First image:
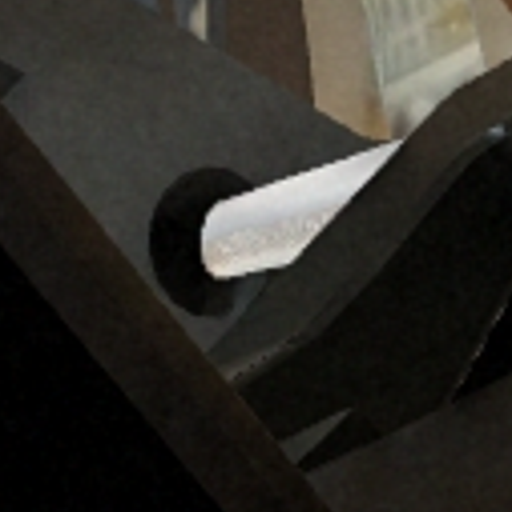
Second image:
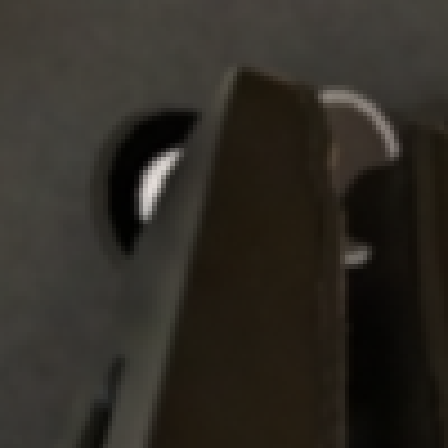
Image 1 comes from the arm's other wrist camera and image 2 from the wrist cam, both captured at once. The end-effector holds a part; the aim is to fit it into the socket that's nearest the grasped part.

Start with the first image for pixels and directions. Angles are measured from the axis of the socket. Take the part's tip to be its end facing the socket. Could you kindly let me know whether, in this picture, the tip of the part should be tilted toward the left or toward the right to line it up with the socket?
The tip should be tilted toward the right.

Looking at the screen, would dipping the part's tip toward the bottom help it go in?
Yes
